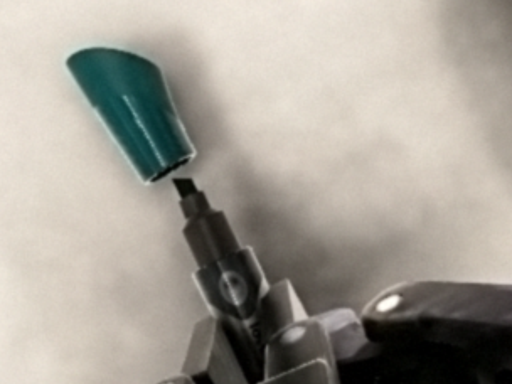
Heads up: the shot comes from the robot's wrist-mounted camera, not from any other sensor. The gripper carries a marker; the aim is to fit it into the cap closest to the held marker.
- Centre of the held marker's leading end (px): [177, 177]
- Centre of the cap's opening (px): [170, 169]
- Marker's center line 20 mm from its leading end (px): [211, 246]
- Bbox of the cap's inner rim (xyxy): [148, 156, 192, 182]
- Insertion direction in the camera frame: [-0.51, -0.86, -0.01]
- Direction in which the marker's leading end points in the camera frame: [-0.42, -0.90, 0.08]
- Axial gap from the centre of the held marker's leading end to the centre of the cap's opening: 3 mm
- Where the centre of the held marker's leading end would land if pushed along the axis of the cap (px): [171, 166]
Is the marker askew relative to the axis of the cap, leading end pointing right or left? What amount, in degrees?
5° right
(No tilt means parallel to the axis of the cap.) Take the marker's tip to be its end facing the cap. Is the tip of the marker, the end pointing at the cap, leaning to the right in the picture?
Yes
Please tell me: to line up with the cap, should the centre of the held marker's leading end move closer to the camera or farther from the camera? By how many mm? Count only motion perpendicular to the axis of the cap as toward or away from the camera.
Unclear from this view: somewhere between 7 mm closer and 10 mm farther. I'd look again from closer, or from another side.
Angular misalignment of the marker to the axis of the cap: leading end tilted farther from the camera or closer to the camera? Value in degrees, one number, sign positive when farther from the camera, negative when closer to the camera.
6
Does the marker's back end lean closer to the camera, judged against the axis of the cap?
Yes
